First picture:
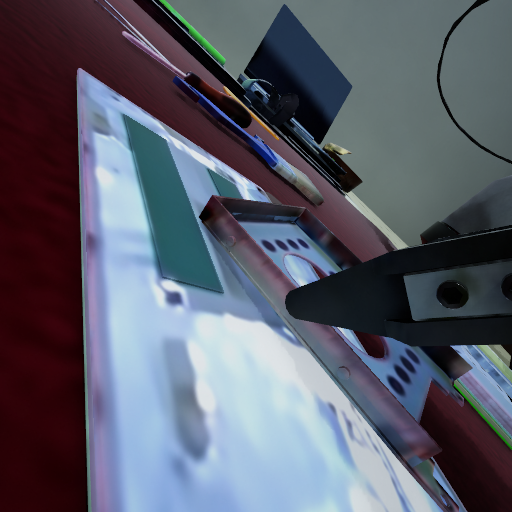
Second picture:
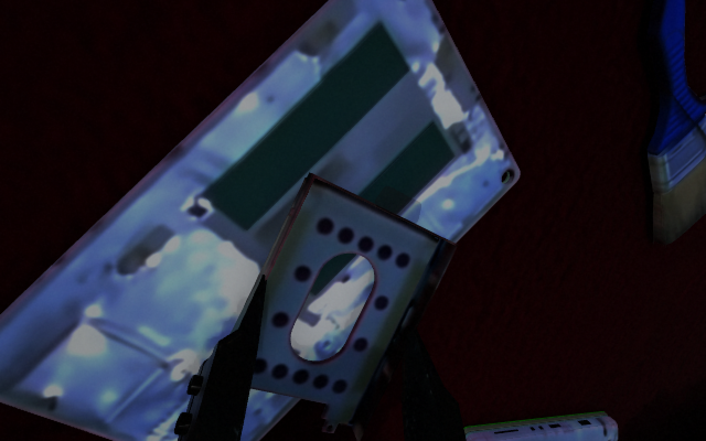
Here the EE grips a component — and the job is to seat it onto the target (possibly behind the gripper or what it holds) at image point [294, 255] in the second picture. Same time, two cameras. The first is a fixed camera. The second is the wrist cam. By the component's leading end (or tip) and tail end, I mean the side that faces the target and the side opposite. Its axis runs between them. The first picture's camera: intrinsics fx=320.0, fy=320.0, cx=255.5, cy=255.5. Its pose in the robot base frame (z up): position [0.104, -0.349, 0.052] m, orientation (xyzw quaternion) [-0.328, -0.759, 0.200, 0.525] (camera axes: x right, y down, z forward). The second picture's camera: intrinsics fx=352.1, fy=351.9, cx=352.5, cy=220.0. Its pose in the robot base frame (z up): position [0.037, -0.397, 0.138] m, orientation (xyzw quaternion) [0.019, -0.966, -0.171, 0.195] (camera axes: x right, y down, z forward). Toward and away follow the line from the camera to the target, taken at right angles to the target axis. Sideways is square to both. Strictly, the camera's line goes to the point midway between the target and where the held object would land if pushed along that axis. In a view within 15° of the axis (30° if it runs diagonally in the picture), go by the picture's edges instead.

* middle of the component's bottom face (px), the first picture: (341, 312)
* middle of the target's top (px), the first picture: (266, 296)
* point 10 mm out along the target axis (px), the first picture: (286, 278)
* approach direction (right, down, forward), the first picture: [-0.67, 0.65, 0.37]
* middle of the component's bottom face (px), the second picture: (328, 318)
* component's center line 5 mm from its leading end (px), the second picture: (331, 324)
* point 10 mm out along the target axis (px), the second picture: (300, 266)
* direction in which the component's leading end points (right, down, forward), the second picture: [-0.31, -0.21, 0.93]
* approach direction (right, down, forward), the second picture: [-0.37, -0.34, 0.87]
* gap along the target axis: 10.8 mm
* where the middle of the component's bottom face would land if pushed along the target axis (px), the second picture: (321, 305)
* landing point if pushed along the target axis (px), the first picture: (320, 328)
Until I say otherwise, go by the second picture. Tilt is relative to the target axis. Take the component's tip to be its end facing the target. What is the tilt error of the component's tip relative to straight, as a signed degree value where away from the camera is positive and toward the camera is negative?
+9°
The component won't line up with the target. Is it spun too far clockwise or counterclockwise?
It's spun 20° too far counterclockwise.
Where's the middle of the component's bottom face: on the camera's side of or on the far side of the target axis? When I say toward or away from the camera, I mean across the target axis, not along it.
far side
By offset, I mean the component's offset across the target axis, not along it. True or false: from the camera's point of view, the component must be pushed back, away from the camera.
False
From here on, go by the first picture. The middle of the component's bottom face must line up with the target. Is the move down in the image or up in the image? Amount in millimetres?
up, 21.4 mm
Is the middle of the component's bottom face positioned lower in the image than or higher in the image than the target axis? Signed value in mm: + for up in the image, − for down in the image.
-21.4
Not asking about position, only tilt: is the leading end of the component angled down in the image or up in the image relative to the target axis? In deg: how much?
down, 6°
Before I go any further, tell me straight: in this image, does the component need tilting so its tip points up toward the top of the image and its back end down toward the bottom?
Yes
